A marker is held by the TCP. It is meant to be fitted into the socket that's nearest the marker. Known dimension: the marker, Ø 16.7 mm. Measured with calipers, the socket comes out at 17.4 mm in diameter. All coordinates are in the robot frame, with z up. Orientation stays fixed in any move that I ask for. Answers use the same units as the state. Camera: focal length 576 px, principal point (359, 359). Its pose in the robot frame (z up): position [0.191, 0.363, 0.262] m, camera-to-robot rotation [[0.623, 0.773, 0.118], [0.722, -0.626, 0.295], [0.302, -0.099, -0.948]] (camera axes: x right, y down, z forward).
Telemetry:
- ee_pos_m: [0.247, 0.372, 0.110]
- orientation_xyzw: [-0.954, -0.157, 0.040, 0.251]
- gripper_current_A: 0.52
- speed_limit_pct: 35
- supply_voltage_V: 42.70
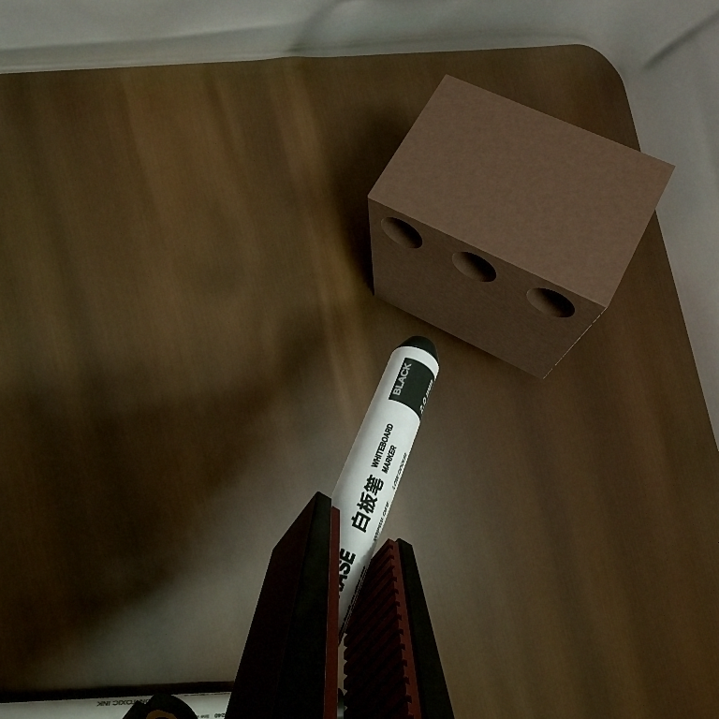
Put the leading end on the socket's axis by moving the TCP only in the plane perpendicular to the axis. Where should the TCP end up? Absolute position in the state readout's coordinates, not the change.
[0.249, 0.373, 0.111]
